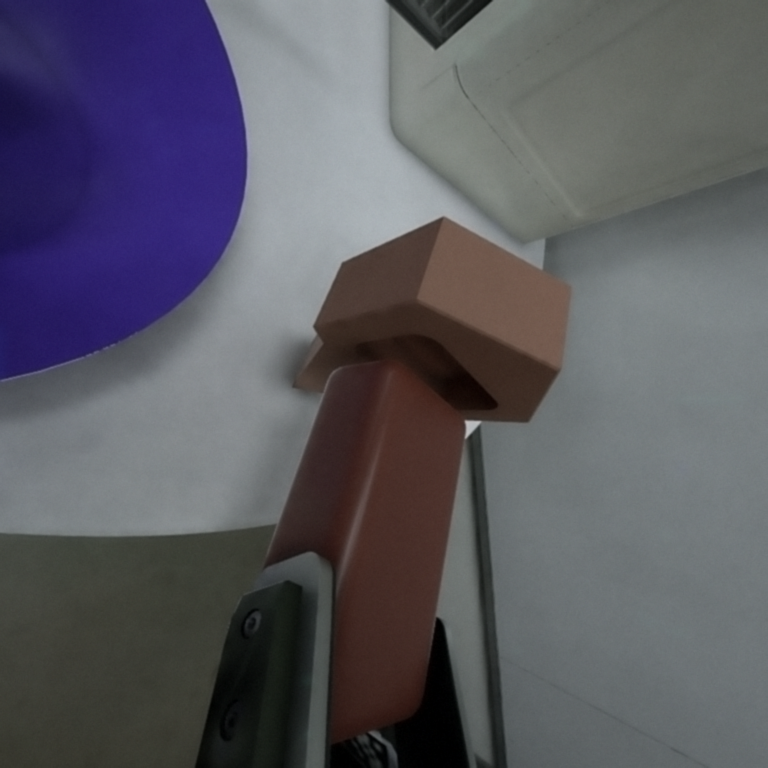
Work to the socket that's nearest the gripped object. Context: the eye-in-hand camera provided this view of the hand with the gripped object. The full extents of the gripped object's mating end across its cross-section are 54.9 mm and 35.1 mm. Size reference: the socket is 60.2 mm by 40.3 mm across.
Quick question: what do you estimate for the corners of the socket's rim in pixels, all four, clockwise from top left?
(345, 345), (428, 330), (505, 410), (428, 409)

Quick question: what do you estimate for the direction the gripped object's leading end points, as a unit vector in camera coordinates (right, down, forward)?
[0.25, -0.89, 0.38]

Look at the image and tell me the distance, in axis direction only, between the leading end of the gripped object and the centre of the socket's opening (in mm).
9.0 mm

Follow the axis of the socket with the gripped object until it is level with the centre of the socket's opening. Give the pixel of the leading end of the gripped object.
(410, 370)

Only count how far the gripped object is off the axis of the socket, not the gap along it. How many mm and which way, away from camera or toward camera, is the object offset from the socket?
3.7 mm toward the camera.

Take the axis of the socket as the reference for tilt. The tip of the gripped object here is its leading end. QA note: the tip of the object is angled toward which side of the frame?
Left

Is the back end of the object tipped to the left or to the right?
right

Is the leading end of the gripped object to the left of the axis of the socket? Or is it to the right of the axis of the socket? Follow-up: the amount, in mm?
left, 7.8 mm

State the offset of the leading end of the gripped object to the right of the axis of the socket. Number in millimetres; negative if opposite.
-7.8

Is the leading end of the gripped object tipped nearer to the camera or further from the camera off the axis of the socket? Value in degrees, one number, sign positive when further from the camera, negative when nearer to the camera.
1

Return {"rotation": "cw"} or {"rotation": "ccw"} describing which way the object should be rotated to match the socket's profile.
{"rotation": "ccw"}

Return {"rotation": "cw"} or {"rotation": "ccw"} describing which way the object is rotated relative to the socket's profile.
{"rotation": "cw"}
